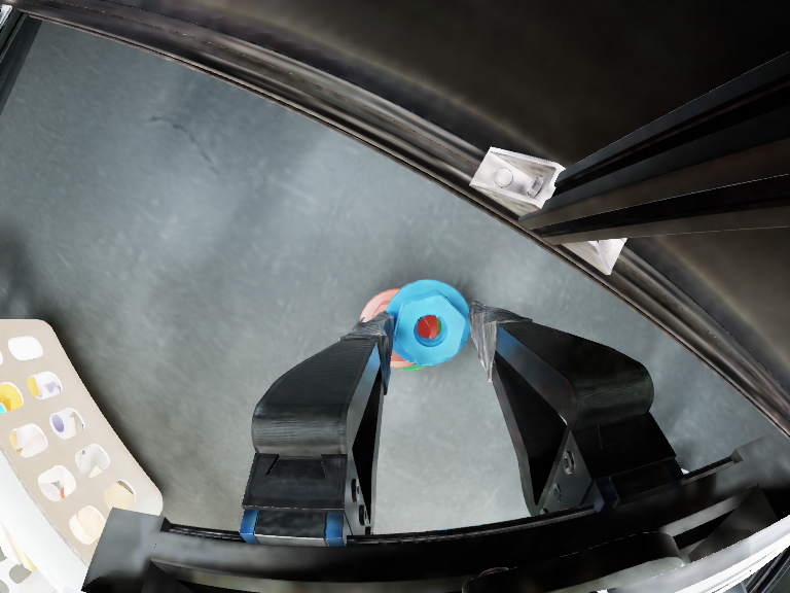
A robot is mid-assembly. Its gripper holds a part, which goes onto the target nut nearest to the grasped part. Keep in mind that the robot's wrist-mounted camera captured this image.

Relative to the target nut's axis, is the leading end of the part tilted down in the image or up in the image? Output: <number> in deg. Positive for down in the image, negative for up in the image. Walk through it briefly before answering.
Leading end at x=427, y=322
10 mm back along its center line: x=429, y=328
If it were straight, that would be at x=429, y=326
The difference has a component of 1.9 px down in the image
At about 2.68 px/mm, that's 1.9 / 2.68 = 0.7 mm
Its back end leans asin(0.7 / 10) = 4° that way, so its leading end points up in the image
Final answer: -4
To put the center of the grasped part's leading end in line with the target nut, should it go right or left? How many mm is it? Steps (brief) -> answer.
Leading end at x=427, y=322, target nut at x=398, y=333
Gap along the axis ≈ 4.1 mm
Pushed straight on, it lands at x=426, y=321
Its miss has a component of 28.6 px right
Scale that way ≈ 2.48 px/mm
Offset = 28.6 / 2.48 = 11.5 mm
Final answer: left, 11.5 mm
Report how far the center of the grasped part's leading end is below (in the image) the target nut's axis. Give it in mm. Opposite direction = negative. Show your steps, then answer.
Leading end at x=427, y=322, target nut at x=398, y=333
Gap along the axis ≈ 4.1 mm
Pushed straight on, it lands at x=426, y=321
Its miss has a component of 12.0 px up in the image
Scale that way ≈ 2.45 px/mm
Offset = 12.0 / 2.45 = 4.9 mm
Final answer: -4.9
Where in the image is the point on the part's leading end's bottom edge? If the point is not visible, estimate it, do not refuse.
x=426, y=364
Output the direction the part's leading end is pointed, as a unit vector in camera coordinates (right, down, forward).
[-0.01, -0.16, 0.99]
